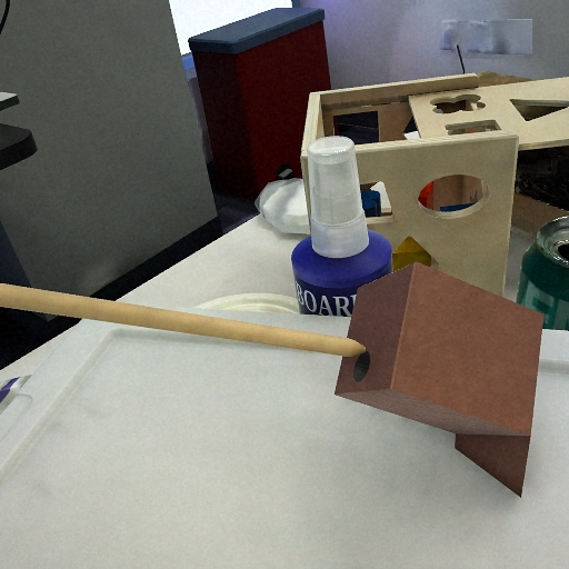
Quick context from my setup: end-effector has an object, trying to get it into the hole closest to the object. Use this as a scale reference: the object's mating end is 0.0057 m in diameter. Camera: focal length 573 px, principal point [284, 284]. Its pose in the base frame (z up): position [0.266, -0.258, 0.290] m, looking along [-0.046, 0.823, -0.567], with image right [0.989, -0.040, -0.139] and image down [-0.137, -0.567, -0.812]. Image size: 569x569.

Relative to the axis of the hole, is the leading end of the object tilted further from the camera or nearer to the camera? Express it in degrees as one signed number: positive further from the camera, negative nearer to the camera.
+1
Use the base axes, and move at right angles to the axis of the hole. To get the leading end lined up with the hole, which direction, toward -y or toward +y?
-y
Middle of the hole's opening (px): [361, 366]
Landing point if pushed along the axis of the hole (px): [367, 351]
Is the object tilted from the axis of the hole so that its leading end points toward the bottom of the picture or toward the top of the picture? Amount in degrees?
Up, 10°
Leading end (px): [364, 349]
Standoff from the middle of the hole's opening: 1.4 mm
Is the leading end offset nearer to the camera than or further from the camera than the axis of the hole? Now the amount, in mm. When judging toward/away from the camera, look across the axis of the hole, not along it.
Nearer, 0.7 mm
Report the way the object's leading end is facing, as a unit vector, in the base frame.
[0.89, 0.11, -0.44]
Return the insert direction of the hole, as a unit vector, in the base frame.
[0.83, 0.00, -0.55]
